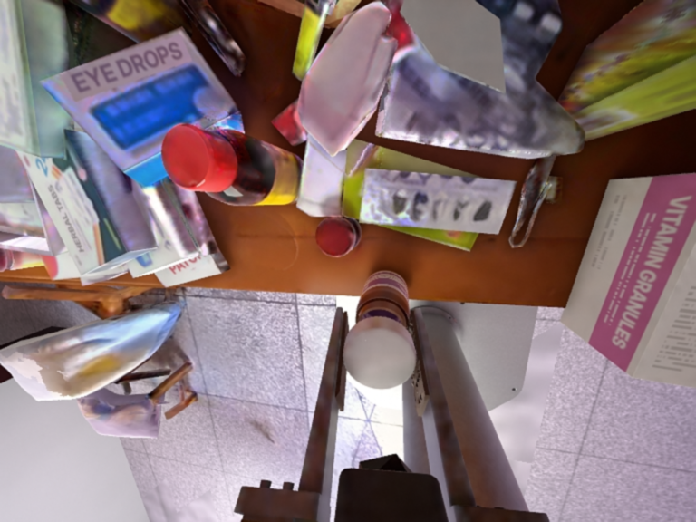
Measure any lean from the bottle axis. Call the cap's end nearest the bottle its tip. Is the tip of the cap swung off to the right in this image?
No.

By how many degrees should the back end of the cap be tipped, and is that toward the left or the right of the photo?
6°, toward the left.
